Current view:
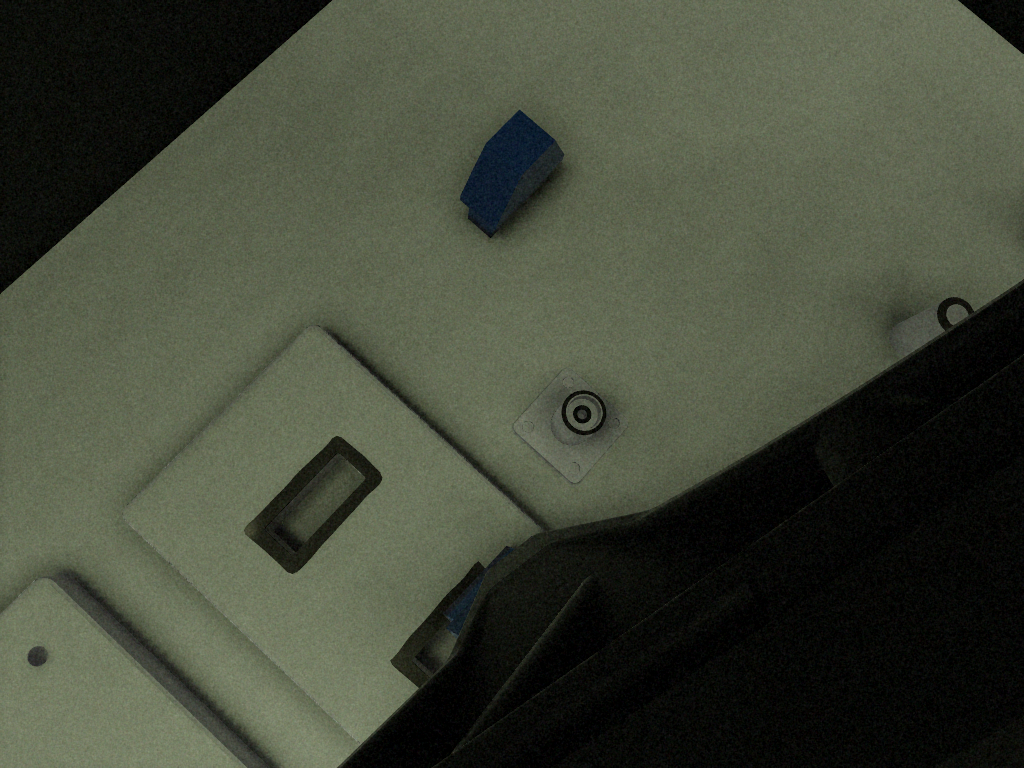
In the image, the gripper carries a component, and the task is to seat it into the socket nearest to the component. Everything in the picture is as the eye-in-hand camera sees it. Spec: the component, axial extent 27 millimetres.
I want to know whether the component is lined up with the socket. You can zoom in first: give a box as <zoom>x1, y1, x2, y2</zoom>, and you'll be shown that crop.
<zoom>360, 440, 630, 710</zoom>
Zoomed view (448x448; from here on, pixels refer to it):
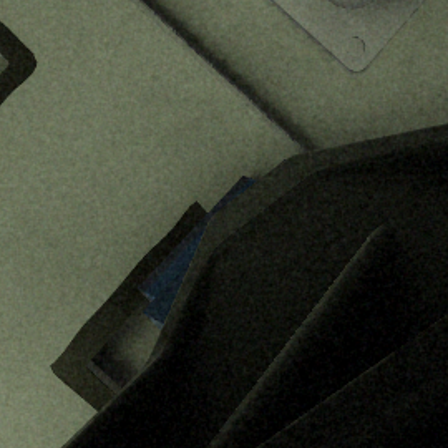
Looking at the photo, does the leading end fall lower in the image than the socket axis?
No
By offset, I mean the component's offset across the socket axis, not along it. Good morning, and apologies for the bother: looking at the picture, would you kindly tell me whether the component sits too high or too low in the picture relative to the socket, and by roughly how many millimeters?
Too high, by 8 mm
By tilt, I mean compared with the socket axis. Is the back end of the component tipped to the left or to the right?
right
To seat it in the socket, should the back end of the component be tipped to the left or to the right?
left
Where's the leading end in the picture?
(215, 256)
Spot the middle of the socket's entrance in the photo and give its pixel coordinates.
(175, 332)
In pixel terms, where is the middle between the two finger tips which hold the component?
(307, 232)
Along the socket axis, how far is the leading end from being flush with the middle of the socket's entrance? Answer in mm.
Can't tell exactly from nearly end-on: roughly 0 to 14 mm. A side view would settle it.
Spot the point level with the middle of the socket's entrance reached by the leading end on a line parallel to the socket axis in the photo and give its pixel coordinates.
(212, 255)
